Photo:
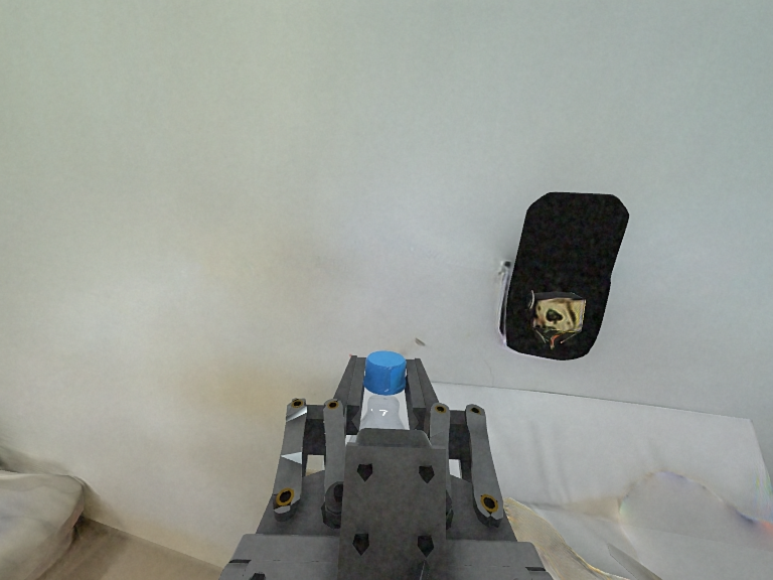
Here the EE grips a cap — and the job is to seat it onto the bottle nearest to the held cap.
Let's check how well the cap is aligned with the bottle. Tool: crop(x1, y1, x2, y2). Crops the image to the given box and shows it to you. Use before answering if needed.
crop(320, 330, 430, 440)
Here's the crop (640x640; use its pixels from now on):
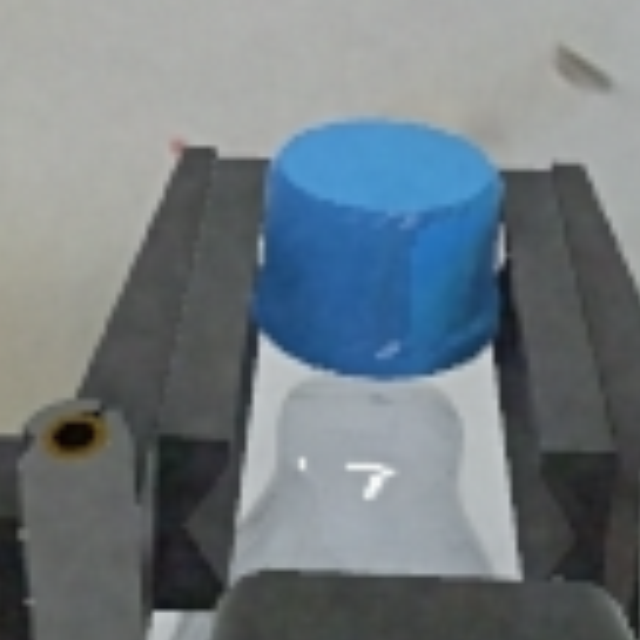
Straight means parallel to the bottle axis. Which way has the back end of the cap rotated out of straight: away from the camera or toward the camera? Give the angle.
Away from the camera, 7°
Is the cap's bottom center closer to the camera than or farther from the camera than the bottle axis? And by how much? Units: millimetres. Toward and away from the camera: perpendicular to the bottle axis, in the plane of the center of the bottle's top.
Closer, 3.0 mm
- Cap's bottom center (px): (376,309)
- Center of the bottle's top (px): (370,425)
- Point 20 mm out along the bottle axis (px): (380,301)
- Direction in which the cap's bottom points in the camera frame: [-0.06, 0.99, 0.15]
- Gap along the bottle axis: 20.9 mm
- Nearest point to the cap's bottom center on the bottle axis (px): (380,295)
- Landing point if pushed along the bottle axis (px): (366,440)
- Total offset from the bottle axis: 3.1 mm
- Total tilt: 7 degrees
